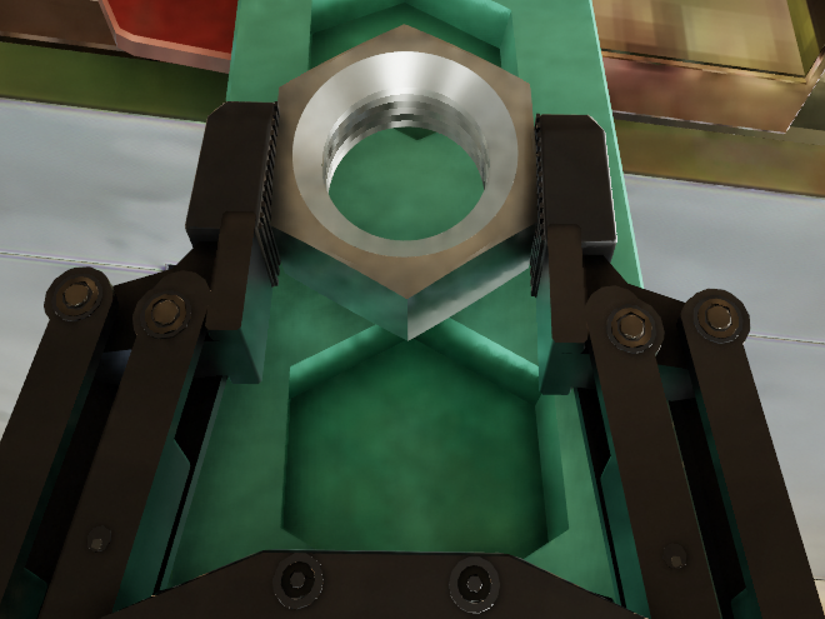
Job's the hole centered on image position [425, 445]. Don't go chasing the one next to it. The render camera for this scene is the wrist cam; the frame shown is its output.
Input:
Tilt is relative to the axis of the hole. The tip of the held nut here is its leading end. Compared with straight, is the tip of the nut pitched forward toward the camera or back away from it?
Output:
The tip is pitched back away from the camera.

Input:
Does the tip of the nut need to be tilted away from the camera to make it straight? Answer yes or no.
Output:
no

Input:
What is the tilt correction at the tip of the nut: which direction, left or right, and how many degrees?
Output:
Left, 5°

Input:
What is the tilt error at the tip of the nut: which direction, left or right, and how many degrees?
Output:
Right, 5°

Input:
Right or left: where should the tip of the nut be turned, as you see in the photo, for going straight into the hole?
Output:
left

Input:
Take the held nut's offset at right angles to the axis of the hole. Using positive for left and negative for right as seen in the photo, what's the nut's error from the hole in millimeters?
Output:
+11.7 mm

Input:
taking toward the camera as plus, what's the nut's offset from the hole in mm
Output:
-24.4 mm

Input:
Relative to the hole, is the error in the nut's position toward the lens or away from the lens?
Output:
Away from the lens

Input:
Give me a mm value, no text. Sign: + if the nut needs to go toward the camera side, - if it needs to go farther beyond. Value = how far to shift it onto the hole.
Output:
24.4
